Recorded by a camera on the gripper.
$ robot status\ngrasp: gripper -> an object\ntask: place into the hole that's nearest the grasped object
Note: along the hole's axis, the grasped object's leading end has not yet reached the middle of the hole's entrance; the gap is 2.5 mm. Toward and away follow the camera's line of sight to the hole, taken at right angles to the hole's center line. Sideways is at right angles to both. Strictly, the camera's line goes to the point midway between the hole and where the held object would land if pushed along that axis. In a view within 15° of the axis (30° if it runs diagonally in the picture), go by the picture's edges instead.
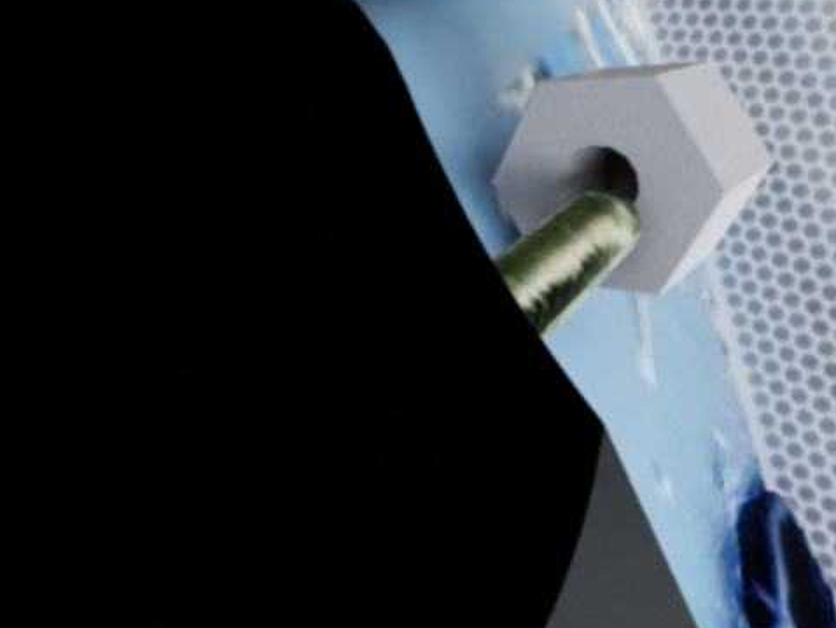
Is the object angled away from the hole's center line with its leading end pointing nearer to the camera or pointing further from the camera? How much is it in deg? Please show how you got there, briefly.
If it were straight, the object would be seen about 28° from end-on
It's seen about 28° from end-on
Its back end leans 28 - 28 = 0°
Answer: 0°
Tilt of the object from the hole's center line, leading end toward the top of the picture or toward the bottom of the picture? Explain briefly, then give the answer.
Leading end at [601, 223]
50 mm back along its center line: [536, 283]
If it were straight, that would be at [523, 267]
The difference has a component of 20.0 px toward the bottom of the picture
At about 3.71 px/mm, that's 20.0 / 3.71 = 5.4 mm
Its back end leans asin(5.4 / 50) = 6° that way, so its leading end points toward the top of the picture
Answer: Up
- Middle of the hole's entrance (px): [596, 186]
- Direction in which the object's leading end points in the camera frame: [0.58, -0.33, 0.75]
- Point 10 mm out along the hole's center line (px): [582, 193]
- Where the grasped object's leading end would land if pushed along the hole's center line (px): [605, 221]
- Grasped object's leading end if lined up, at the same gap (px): [593, 188]
